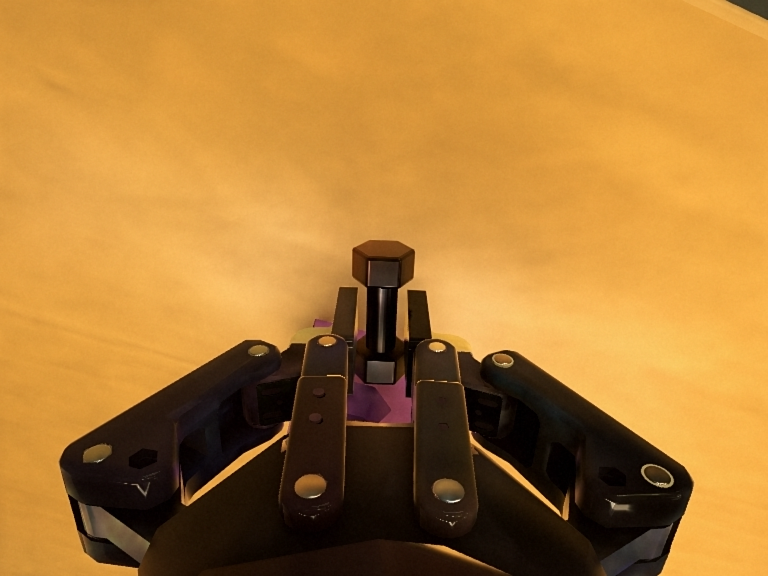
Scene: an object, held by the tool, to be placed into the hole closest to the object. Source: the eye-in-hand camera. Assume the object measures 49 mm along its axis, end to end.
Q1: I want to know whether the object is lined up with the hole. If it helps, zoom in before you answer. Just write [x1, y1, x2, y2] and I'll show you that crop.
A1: [220, 160, 500, 440]
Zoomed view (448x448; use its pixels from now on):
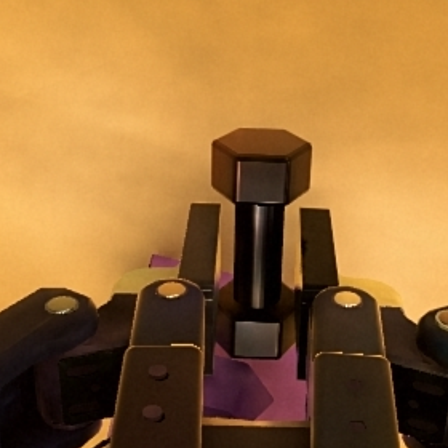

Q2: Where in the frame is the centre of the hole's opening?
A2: (218, 387)

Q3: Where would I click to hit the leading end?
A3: (255, 340)

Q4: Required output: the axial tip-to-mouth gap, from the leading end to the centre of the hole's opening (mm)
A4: 13.8 mm

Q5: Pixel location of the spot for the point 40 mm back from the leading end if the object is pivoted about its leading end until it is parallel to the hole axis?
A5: (307, 190)

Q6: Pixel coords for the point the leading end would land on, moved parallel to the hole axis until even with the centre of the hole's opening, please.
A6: (239, 386)

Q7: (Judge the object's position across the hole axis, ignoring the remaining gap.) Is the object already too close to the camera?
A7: No

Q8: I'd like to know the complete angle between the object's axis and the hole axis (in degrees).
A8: 15°
